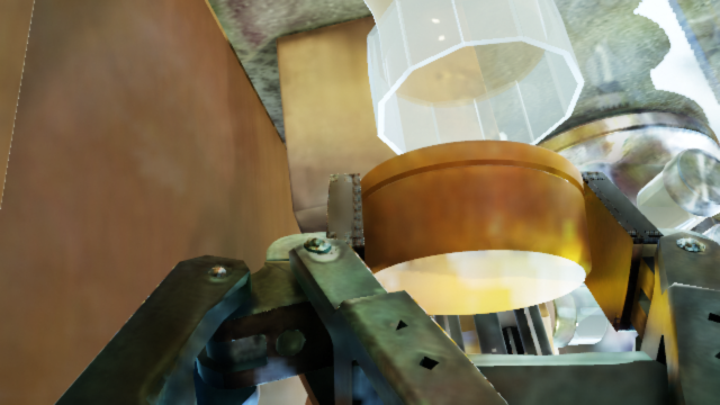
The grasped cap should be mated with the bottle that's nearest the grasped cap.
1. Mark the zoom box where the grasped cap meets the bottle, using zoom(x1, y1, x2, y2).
zoom(280, 0, 670, 390)
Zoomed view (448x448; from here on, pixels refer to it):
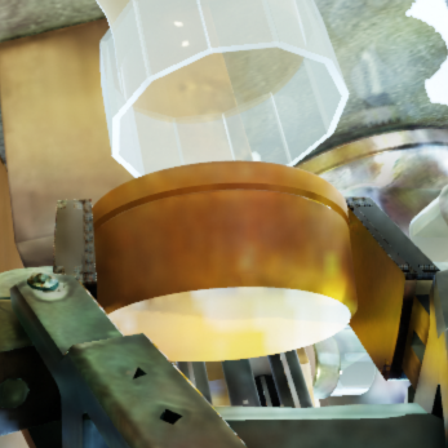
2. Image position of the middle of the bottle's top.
[227, 127]
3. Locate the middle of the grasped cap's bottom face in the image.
[212, 221]
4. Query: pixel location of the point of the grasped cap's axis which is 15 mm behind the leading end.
[217, 288]
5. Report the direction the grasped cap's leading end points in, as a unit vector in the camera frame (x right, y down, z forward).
[-0.01, -0.91, 0.42]
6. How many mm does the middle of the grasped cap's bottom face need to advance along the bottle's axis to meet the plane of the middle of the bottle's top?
12.5 mm
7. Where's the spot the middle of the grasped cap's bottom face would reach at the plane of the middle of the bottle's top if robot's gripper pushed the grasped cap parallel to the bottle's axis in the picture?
[200, 172]
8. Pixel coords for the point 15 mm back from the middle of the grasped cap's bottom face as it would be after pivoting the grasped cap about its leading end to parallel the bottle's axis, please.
[226, 285]
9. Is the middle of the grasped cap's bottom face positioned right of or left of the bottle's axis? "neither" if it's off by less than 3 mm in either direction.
left
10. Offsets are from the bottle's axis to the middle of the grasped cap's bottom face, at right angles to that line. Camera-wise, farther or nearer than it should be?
Farther
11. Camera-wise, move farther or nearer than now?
Nearer
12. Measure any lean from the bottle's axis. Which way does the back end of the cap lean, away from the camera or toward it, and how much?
Away from the camera, 3 degrees.
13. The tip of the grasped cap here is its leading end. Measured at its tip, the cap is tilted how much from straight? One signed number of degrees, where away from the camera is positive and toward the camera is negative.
-3°
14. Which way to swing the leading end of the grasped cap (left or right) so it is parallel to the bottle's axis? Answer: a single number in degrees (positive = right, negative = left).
-7
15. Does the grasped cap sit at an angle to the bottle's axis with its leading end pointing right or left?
right
